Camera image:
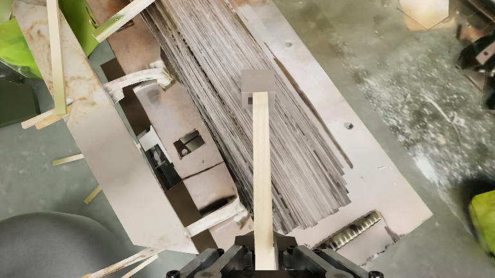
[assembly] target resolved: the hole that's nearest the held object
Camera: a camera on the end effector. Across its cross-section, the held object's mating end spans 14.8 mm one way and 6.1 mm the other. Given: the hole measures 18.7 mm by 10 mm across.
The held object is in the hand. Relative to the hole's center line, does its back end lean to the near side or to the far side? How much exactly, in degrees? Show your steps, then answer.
If it were straight, the held object would be seen about 43° from end-on
It's seen about 56° from end-on
Its back end leans 56 - 43 = 13° to the far side, so its leading end points to the near side
Answer: Far side, 13 degrees
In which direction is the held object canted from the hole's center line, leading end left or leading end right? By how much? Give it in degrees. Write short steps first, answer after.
Leading end at (260, 93)
50 mm back along its center line: (261, 140)
If it were straight, that would be at (261, 134)
The difference has a component of 0.7 px left
At about 1.14 px/mm, that's 0.7 / 1.14 = 0.6 mm
Its back end leans asin(0.6 / 50) = 1° that way, so its leading end points right
Answer: Right, 1 degree
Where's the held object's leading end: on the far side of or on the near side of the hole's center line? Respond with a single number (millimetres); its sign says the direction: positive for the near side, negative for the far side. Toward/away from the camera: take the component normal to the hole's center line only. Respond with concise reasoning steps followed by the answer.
Leading end at (260, 93), hole at (257, 100)
Gap along the axis ≈ 2.9 mm
Pushed straight in, it lands at (260, 91)
Its miss has a component of 9.0 px to the near side
Scale that way ≈ 0.74 px/mm
Offset = 9.0 / 0.74 = 12.2 mm
Answer: 12.2
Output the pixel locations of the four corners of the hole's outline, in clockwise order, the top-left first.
(247, 97), (266, 97), (266, 104), (247, 104)
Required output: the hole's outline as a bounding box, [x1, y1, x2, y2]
[247, 97, 266, 104]
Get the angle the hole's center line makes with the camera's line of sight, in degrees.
45 degrees
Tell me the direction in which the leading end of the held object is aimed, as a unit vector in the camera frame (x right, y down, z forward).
[0.00, -0.90, 0.43]
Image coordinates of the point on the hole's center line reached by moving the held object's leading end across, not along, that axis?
(257, 102)
